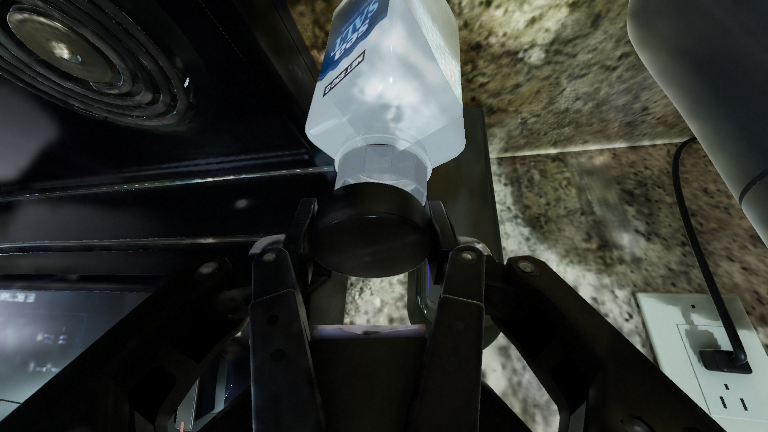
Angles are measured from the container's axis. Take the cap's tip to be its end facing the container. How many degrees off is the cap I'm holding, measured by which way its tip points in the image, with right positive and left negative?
-4°
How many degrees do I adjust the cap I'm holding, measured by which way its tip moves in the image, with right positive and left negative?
4°
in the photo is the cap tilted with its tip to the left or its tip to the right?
left
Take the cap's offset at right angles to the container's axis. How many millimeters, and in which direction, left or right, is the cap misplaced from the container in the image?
3.6 mm, left
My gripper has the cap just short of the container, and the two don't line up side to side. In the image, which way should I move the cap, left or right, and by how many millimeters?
Right, 3.6 mm
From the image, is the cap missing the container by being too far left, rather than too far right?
Yes
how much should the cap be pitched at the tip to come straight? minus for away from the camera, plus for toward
+13°
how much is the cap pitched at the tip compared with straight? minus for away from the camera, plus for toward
-13°
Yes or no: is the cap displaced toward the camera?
Yes
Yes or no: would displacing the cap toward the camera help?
No
